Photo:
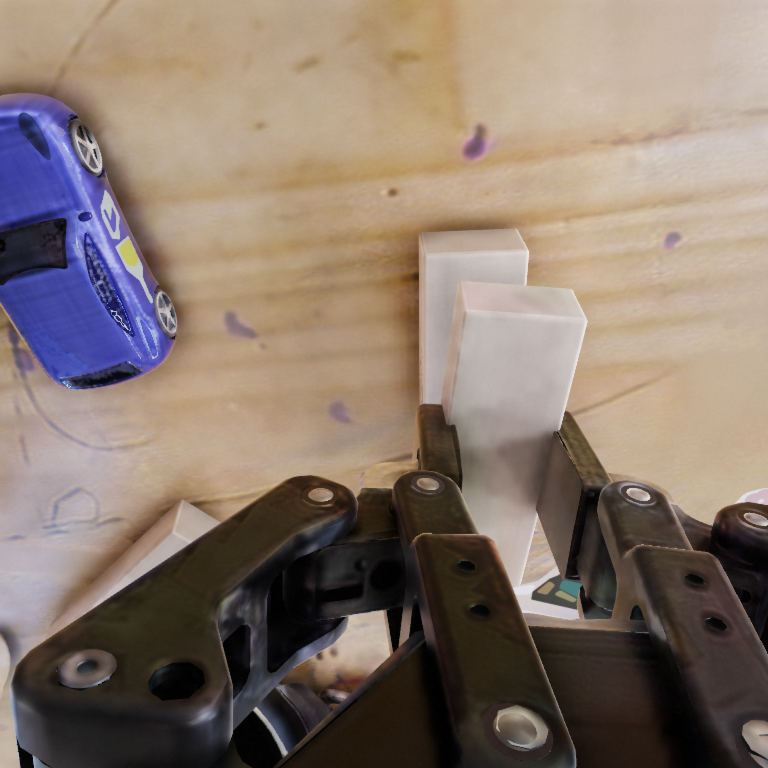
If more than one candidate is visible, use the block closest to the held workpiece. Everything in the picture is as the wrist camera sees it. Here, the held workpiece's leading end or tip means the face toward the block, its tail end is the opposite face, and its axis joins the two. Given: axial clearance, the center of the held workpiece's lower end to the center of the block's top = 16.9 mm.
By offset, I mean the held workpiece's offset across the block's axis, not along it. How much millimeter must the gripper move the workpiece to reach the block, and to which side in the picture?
1.7 mm to the left
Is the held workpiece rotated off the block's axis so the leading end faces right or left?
Right
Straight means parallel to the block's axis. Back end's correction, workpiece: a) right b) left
a
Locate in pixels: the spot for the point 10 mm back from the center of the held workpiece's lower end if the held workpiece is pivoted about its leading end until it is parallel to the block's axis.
(495, 453)
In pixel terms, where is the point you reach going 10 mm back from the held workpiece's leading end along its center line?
(493, 453)
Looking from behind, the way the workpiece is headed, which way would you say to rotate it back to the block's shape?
Counterclockwise.
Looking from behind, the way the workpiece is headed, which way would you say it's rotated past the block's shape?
Clockwise.
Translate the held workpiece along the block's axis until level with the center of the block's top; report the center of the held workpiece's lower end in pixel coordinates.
(477, 388)
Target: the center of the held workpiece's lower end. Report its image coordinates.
(488, 427)
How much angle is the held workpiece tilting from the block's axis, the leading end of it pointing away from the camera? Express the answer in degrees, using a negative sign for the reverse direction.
1
